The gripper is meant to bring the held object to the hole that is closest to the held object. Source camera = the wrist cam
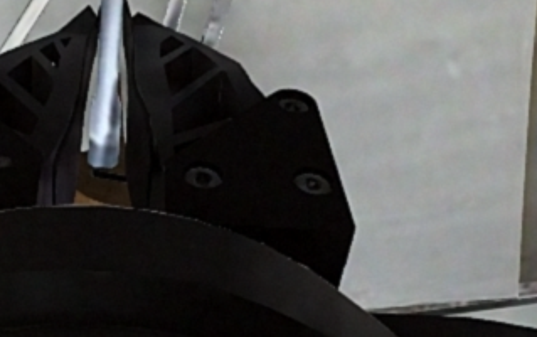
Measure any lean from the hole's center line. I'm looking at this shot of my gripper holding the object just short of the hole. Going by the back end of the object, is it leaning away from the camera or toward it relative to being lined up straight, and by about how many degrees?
Toward the camera, 6°

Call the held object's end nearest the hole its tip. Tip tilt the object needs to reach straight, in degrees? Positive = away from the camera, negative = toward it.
-6°

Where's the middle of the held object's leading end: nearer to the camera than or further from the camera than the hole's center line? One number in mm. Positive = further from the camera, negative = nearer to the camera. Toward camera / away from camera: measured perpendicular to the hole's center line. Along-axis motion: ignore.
-1

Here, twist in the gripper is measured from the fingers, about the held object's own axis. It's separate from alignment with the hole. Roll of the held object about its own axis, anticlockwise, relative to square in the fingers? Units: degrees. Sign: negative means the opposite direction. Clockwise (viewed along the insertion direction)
0

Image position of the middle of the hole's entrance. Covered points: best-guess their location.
(111, 176)

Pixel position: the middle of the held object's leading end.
(102, 166)

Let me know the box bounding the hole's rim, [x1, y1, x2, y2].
[93, 170, 128, 182]

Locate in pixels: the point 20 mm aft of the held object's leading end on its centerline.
(106, 103)

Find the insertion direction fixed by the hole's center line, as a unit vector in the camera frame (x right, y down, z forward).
[-0.22, 0.87, 0.44]

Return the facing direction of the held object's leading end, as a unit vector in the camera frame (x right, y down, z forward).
[-0.06, 0.85, 0.53]

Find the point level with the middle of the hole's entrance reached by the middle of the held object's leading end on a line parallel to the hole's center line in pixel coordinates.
(100, 175)
